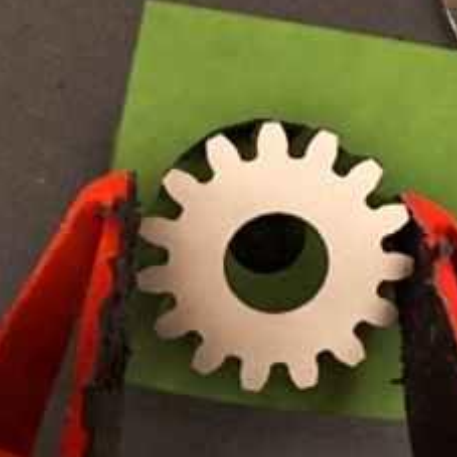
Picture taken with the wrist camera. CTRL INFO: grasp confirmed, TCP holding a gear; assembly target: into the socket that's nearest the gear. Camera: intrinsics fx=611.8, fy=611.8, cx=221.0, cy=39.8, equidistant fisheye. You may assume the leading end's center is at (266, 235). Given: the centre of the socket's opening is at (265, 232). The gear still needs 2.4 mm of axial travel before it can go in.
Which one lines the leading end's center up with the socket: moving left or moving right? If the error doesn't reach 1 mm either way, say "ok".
ok
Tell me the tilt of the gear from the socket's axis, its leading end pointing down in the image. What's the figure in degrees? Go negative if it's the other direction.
-3
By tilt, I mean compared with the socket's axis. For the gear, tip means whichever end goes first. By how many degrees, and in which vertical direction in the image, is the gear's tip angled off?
3° up
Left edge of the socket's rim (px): (150, 231)
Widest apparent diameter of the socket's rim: 226 px
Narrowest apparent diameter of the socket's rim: 220 px
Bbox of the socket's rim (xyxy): [151, 118, 377, 340]
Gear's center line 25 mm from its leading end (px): (276, 263)
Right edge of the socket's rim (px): (378, 228)
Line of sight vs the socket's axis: 7 degrees
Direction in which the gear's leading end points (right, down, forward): [0.01, 0.15, 0.99]
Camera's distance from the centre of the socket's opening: 11.9 cm
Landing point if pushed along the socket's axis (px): (265, 234)
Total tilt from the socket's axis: 3 degrees
